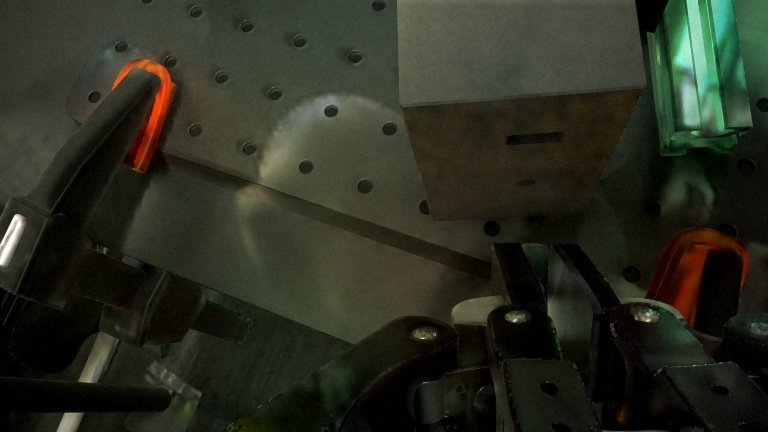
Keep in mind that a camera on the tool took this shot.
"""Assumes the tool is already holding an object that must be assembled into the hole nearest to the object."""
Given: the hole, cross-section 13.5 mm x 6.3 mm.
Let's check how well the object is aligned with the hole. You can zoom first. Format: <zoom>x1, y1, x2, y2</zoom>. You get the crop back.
<zoom>420, 80, 600, 260</zoom>
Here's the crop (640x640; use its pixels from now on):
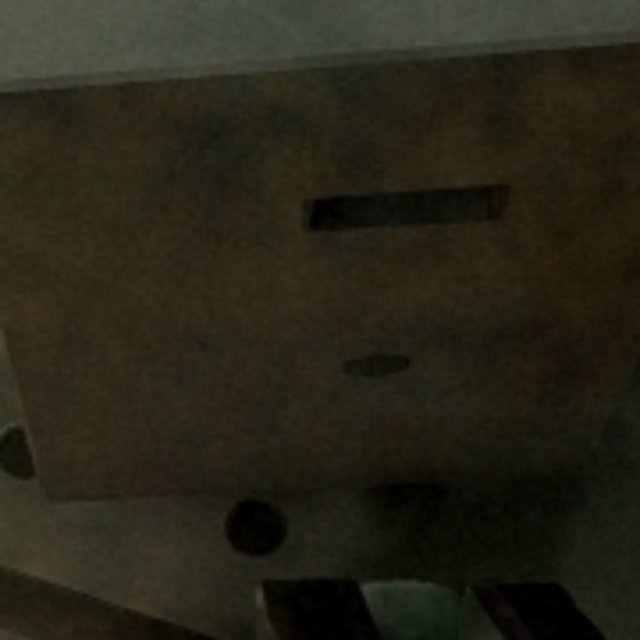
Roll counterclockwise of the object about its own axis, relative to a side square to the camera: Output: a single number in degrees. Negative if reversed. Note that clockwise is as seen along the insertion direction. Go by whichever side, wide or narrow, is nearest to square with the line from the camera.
-16
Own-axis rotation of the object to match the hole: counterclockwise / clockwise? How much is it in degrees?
12° counterclockwise
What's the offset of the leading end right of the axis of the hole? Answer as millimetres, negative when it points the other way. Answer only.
-3.6
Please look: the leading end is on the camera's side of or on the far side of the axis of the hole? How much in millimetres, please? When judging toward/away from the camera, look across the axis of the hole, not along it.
7.3 mm to the far side
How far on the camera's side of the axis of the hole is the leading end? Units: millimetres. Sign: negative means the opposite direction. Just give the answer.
-7.3
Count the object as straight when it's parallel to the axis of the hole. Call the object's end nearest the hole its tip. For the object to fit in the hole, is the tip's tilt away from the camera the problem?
No
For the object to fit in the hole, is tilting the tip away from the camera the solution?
Yes
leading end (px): x=385, y=585
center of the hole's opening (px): x=403, y=209
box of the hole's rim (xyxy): [309, 185, 502, 231]
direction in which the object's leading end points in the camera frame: [-0.02, -0.97, 0.23]
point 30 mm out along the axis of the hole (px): x=437, y=603
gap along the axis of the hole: 26.7 mm
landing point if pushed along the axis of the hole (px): x=358, y=250
